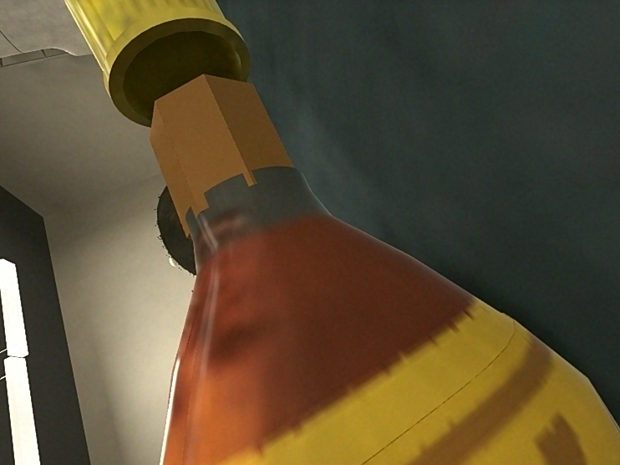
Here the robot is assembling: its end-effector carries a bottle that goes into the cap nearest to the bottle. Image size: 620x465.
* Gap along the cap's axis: 13 mm
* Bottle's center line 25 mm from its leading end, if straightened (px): x=265, y=223

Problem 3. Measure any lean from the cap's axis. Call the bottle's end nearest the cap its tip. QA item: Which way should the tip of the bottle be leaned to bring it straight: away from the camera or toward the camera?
The tip should be leaned 10.9° toward the camera.

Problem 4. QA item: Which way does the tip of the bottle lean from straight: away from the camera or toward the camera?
The tip leans 10.9° away from the camera.
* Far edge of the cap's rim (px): x=204, y=115
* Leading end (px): x=212, y=126
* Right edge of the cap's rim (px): x=240, y=60

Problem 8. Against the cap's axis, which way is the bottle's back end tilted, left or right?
Left

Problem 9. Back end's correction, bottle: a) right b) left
a
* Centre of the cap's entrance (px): x=188, y=84
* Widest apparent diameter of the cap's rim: 121 px
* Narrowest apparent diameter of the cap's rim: 88 px
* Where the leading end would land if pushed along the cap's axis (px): x=184, y=75
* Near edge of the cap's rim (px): x=161, y=36
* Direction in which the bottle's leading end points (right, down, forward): [-0.42, -0.89, 0.19]

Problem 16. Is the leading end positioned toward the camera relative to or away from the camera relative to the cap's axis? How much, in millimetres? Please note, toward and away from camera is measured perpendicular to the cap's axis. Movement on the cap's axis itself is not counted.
3 mm toward
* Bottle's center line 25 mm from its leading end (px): x=254, y=222
